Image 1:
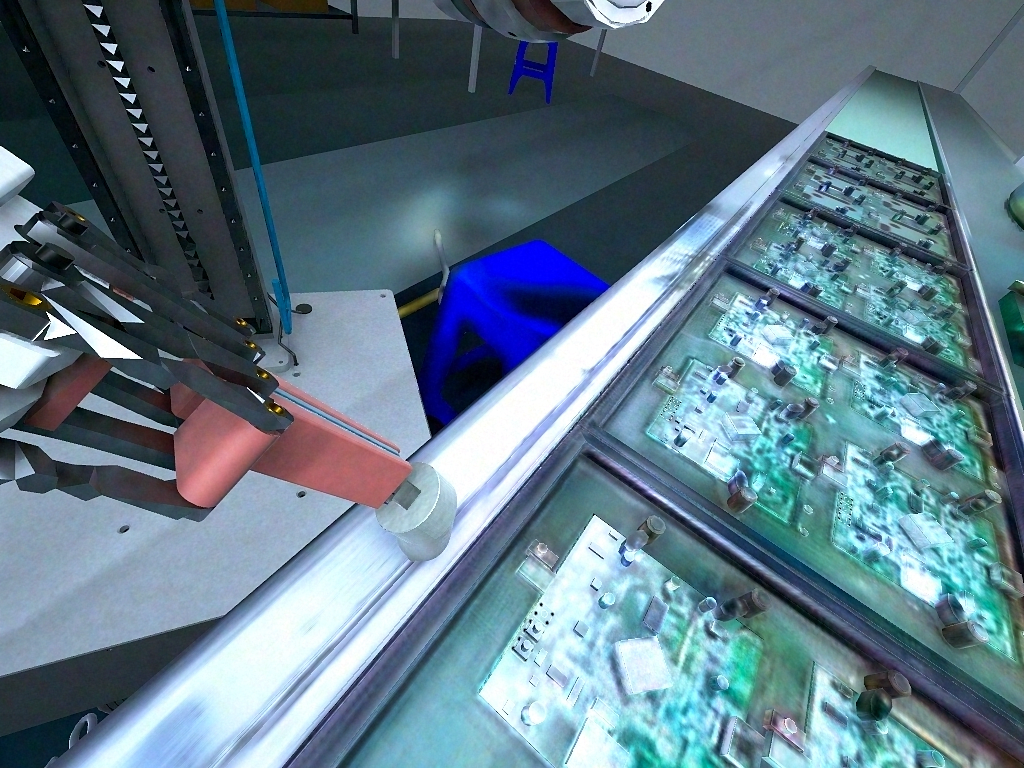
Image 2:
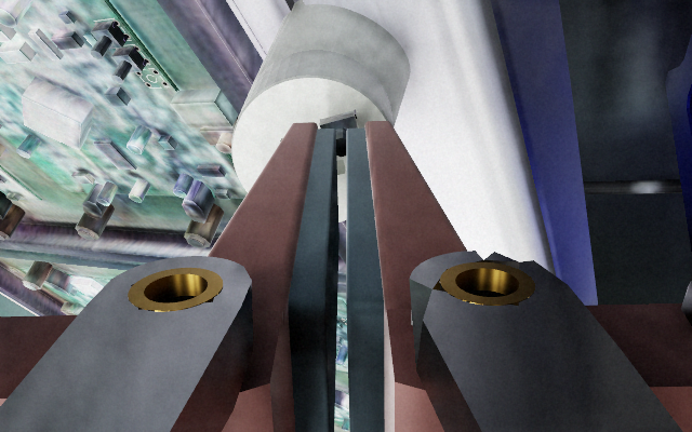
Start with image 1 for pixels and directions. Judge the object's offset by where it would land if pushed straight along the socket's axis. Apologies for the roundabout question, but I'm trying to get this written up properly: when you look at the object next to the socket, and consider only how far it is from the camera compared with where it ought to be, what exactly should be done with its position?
Move it closer to the camera

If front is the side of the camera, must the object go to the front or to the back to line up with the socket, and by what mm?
To the front, 7.0 mm.

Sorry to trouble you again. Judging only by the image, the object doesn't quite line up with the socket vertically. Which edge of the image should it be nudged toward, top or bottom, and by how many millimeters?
Top, 4.4 mm
